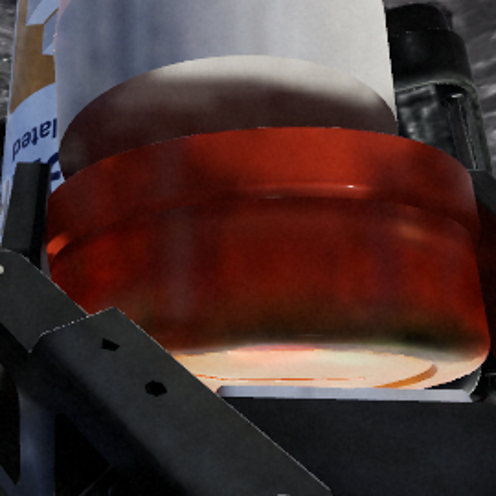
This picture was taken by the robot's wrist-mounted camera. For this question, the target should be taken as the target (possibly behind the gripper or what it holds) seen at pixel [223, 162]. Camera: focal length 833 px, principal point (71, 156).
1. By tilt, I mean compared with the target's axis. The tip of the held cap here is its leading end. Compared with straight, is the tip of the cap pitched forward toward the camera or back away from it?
The tip is pitched forward toward the camera.
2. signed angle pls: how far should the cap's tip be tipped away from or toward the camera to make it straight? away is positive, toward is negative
+9°
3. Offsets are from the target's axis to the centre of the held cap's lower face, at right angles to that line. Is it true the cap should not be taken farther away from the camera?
Yes
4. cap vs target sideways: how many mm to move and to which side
4 mm, left
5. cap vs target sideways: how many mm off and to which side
4 mm, right
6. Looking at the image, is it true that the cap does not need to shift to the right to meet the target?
Yes
